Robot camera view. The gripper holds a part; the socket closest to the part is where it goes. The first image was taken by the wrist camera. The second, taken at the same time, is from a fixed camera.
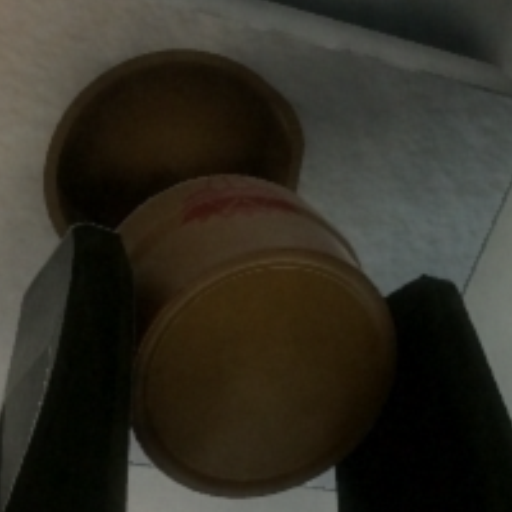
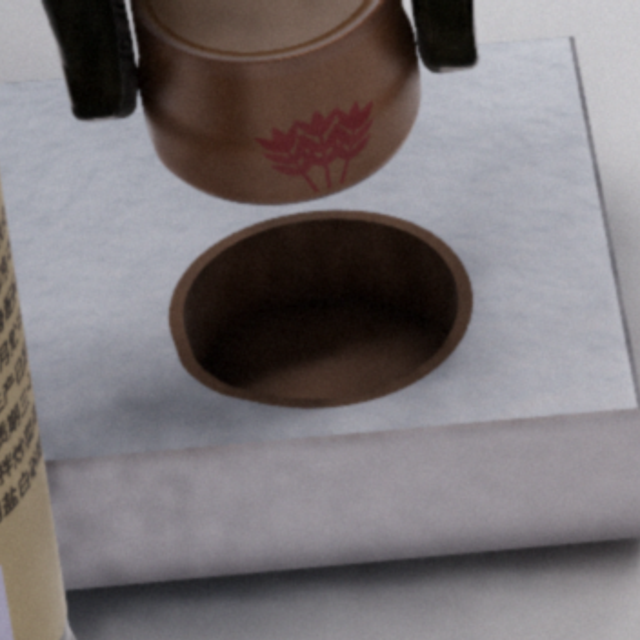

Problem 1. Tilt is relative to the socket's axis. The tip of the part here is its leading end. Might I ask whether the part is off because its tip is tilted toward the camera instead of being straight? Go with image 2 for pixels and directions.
No
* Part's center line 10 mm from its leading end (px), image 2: x=274, y=52
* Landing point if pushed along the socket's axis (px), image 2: x=300, y=282
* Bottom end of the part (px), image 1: x=214, y=293
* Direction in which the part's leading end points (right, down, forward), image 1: [-0.29, -0.37, 0.88]
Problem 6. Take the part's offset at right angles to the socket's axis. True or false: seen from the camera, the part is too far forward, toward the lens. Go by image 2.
False
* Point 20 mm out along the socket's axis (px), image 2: x=308, y=181
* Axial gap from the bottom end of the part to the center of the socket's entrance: 26.7 mm
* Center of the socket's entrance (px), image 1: x=177, y=174
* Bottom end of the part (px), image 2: x=285, y=114
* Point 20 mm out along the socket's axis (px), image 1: x=201, y=233
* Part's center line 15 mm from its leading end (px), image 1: x=248, y=348
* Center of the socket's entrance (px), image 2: x=319, y=306
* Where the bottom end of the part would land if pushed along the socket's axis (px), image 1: x=180, y=207
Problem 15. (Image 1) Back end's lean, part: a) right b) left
a
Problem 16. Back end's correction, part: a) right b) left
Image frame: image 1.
b
